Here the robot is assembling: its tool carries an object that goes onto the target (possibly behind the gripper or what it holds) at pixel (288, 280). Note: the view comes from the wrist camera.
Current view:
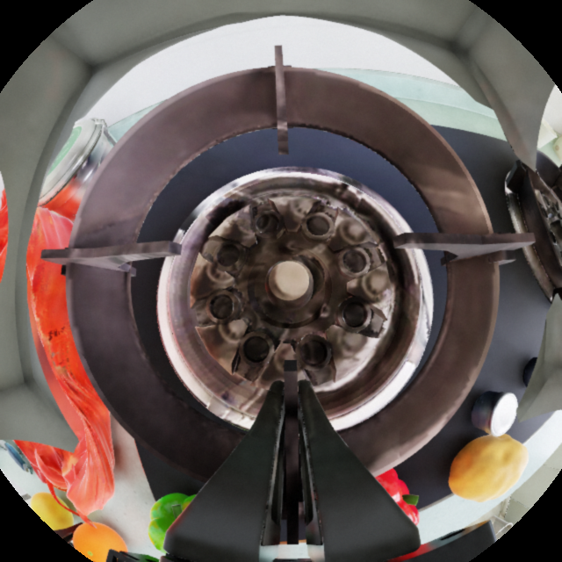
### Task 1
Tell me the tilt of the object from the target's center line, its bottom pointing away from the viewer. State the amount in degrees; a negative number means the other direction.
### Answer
5.9
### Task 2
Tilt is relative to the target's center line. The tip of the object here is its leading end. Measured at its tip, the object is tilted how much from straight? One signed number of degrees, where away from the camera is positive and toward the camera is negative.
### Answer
+5.9°
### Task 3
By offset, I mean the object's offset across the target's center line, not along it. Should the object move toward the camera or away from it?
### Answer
toward
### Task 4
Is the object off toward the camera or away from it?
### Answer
away
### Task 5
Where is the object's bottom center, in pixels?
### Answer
(288, 266)
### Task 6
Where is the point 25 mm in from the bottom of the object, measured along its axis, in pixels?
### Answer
(287, 254)
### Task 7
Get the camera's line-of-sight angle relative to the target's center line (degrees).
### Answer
14.9
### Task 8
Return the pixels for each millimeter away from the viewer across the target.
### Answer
1.5
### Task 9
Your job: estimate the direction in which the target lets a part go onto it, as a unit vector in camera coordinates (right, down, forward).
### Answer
[0.06, 0.25, 0.97]
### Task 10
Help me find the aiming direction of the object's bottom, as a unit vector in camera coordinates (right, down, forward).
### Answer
[0.04, 0.15, 0.99]
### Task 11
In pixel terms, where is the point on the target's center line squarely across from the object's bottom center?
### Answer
(287, 273)
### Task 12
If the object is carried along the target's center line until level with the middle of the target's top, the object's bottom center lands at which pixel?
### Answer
(288, 273)
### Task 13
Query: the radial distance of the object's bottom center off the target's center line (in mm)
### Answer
4.5
